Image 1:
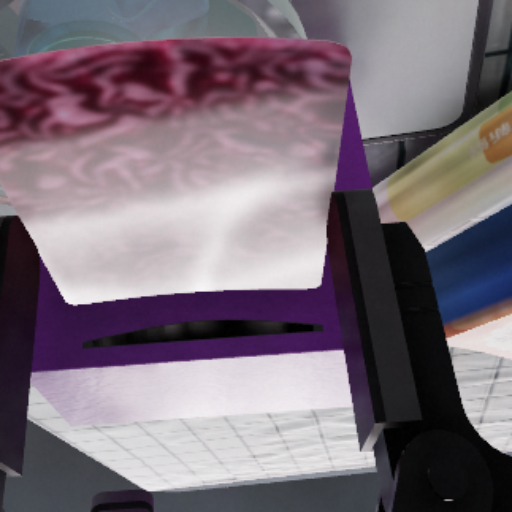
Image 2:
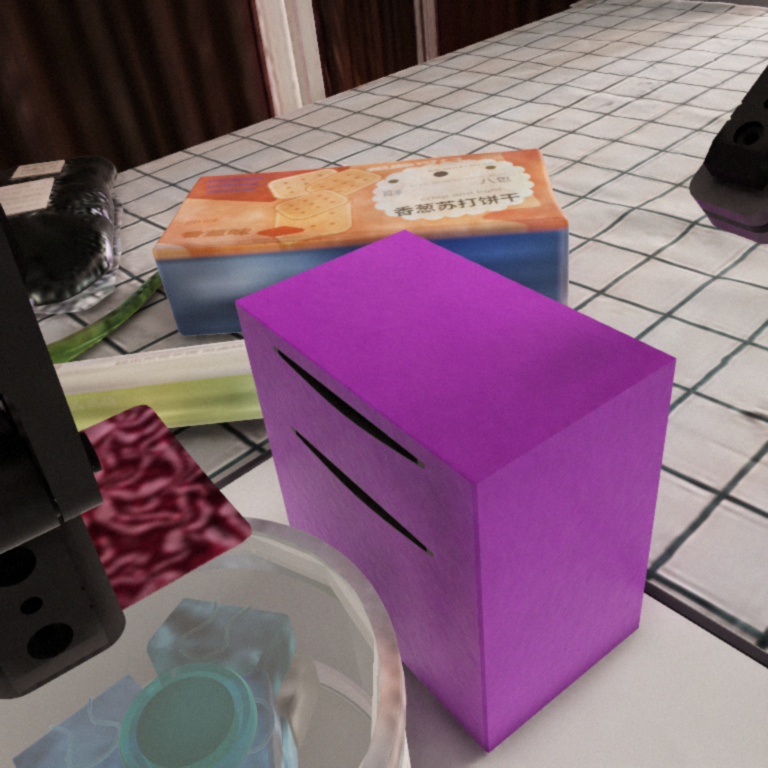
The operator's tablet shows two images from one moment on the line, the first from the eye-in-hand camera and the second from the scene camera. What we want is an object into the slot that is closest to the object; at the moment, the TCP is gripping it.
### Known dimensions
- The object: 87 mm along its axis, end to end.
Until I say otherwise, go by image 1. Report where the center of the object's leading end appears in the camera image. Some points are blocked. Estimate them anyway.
(193,294)

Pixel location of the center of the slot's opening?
(201,330)

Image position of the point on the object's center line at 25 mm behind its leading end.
(184,245)

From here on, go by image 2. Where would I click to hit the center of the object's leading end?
(196,462)

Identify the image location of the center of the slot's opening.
(341,406)

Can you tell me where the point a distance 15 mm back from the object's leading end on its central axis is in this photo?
(130,496)

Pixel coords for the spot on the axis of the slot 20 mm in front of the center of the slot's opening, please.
(268,444)

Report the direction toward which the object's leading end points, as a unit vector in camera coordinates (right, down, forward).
[0.80, -0.43, 0.41]

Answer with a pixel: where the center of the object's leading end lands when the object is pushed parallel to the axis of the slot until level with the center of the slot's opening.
(336,390)

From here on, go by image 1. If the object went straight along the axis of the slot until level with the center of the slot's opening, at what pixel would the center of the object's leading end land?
(206,345)

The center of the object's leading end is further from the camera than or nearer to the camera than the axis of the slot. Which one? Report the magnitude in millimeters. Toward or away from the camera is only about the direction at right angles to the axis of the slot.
Nearer, 4 mm

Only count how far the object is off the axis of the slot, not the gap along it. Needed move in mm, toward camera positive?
-4 mm

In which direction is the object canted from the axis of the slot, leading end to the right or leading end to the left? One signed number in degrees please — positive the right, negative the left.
-1

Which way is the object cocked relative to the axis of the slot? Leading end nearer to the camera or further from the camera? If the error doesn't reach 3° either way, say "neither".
neither

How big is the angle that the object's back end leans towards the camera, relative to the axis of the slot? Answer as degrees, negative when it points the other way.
-1

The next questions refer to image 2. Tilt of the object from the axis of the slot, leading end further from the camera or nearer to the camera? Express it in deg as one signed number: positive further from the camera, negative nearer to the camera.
-1

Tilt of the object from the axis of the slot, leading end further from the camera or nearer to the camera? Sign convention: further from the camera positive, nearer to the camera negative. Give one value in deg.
-1
